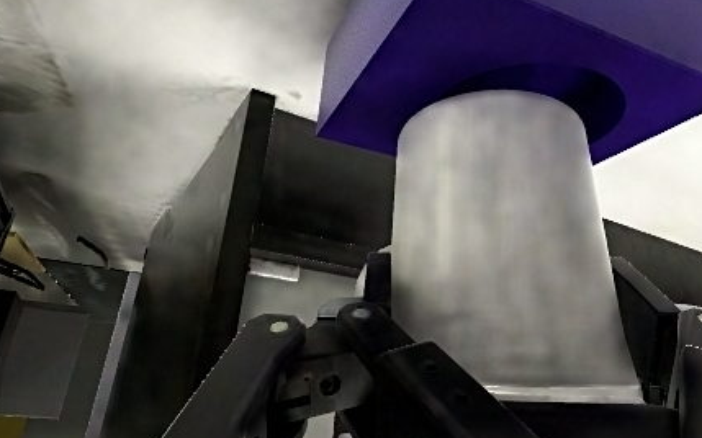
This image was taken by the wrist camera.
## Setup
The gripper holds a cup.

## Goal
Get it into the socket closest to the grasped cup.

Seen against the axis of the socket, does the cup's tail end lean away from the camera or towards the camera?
Away

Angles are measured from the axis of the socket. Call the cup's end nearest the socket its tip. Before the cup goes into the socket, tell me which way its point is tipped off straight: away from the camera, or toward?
Toward
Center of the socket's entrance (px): x=522, y=120
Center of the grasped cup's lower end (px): x=487, y=132
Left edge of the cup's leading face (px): x=404, y=139
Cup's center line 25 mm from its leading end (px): x=491, y=198
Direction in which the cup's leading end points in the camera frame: [0.03, -0.92, 0.38]
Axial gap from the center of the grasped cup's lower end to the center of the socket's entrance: 4 mm
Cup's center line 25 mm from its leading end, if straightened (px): x=489, y=197
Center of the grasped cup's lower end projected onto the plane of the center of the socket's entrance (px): x=487, y=123
